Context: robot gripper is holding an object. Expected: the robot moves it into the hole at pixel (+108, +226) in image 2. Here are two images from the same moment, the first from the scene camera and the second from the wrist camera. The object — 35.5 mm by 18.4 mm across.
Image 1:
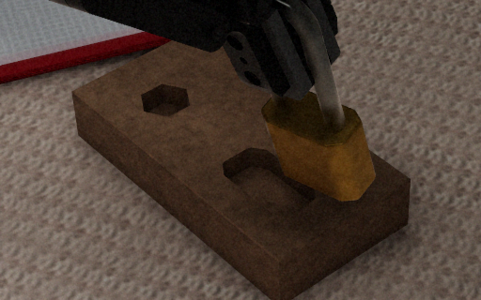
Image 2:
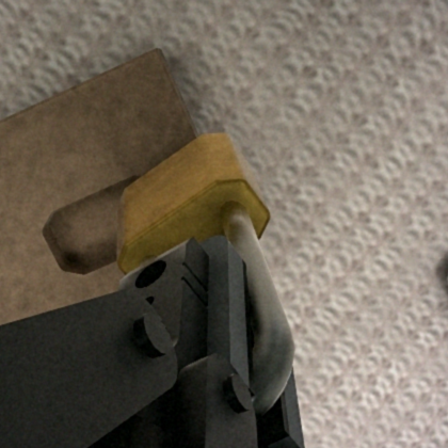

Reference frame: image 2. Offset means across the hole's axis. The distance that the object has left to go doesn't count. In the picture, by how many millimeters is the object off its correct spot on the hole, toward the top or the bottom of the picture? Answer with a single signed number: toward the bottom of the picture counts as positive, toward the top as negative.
-15.5 mm

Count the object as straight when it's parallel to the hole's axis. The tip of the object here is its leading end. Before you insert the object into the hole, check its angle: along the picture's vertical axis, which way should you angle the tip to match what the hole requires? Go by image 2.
Down

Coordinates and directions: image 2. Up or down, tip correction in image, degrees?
Down 13°

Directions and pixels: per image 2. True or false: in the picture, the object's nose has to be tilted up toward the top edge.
False

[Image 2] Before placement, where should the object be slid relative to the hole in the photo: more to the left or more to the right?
It should be slid more to the left.

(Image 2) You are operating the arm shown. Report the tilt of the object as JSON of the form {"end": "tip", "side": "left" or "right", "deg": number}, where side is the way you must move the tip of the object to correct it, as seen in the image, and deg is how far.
{"end": "tip", "side": "right", "deg": 5}

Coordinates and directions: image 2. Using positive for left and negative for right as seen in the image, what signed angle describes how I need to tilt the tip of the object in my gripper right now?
-5°

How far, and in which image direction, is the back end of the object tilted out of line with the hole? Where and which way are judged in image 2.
5° to the right

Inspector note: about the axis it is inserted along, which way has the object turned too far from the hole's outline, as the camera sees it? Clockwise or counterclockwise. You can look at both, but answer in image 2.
counterclockwise

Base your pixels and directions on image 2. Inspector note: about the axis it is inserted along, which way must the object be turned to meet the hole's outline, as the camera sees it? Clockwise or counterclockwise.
clockwise
